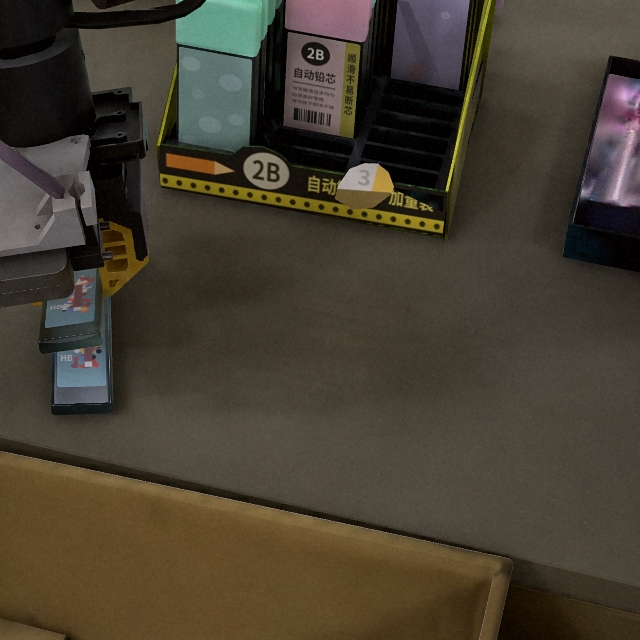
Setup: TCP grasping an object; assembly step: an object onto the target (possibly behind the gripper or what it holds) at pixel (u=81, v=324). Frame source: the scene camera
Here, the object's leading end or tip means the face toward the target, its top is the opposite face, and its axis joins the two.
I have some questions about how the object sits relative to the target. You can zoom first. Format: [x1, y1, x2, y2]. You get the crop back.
[0, 90, 350, 440]
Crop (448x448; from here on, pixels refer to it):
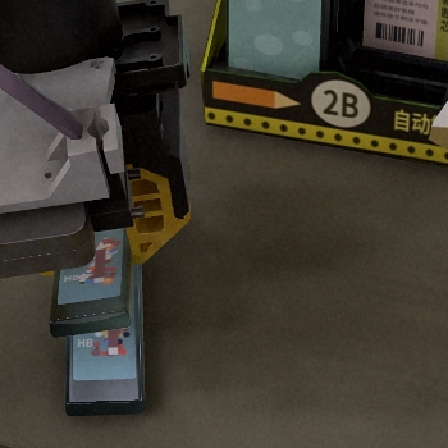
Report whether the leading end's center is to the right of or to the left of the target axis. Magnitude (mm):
2.4 mm left
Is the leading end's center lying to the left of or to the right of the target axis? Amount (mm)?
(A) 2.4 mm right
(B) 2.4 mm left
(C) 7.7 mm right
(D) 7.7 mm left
B
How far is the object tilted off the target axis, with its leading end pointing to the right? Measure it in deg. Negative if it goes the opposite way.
7.8
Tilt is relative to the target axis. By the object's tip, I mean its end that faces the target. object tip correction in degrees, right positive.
-7.8
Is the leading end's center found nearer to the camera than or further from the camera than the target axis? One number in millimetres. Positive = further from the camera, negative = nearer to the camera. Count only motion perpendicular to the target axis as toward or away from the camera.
3.1
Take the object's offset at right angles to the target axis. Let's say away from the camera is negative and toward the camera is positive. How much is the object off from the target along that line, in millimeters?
-3.1 mm
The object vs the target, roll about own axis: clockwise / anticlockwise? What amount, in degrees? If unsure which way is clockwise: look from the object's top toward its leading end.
0.4 degrees clockwise
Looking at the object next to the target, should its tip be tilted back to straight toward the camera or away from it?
Its tip should be tilted back away from the camera.
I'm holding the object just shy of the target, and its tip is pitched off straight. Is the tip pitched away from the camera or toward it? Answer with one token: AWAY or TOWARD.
TOWARD
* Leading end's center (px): (96, 265)
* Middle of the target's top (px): (103, 300)
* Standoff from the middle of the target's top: 16.2 mm
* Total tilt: 18.0 degrees
